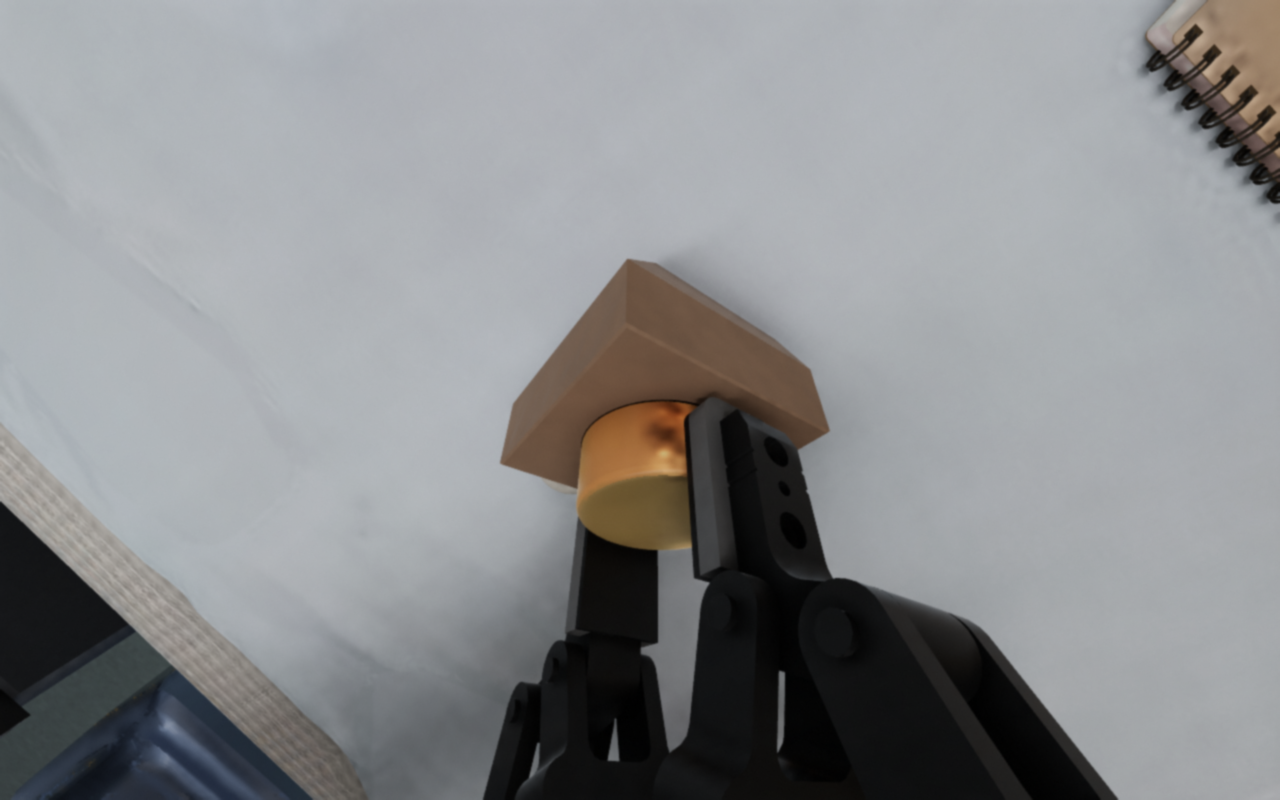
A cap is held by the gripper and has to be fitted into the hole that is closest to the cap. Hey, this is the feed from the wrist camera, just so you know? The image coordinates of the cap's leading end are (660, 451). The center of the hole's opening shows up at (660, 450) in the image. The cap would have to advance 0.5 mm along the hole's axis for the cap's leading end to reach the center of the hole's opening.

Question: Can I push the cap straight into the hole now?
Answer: Yes. It's lined up and straight, so guide it straight in.

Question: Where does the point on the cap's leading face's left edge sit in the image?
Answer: (582, 452)

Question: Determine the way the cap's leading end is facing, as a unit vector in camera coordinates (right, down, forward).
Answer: [0.02, -0.76, 0.65]

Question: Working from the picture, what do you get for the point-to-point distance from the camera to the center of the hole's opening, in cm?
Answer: 12.2 cm

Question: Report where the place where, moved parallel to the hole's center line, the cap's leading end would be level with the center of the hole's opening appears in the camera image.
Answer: (660, 449)

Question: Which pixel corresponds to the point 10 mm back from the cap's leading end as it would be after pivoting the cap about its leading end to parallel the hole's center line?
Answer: (662, 485)
